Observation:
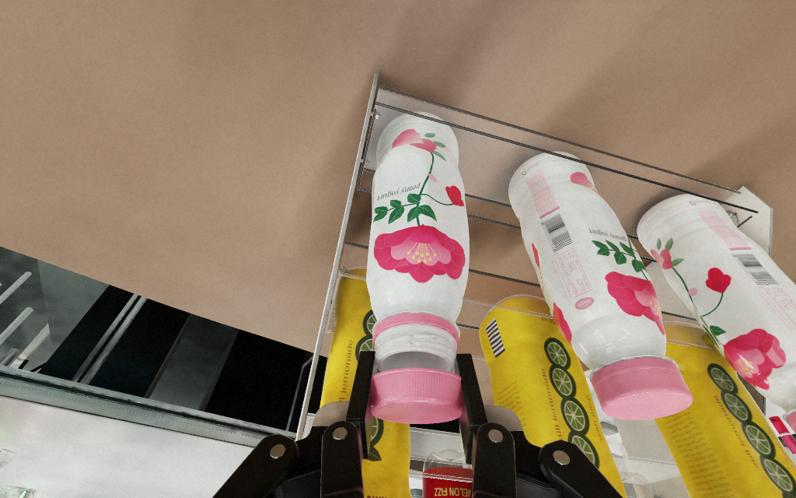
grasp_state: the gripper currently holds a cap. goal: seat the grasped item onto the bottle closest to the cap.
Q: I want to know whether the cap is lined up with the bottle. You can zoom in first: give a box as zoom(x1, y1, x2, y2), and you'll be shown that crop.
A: zoom(310, 300, 470, 460)
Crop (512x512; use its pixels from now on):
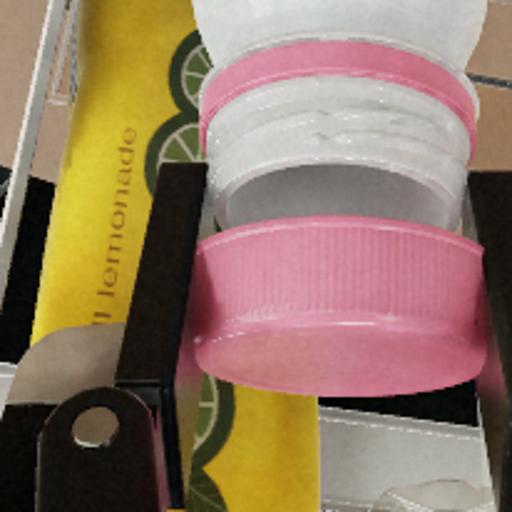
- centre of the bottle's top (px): (336, 218)
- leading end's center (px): (339, 268)
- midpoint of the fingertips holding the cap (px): (338, 210)
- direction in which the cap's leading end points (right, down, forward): [0.02, -0.78, 0.62]
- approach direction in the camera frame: [0.04, -0.71, 0.70]

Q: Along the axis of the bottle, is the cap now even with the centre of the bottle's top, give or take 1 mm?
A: no
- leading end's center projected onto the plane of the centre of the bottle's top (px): (339, 218)

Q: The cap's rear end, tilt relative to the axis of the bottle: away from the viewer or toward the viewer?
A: away
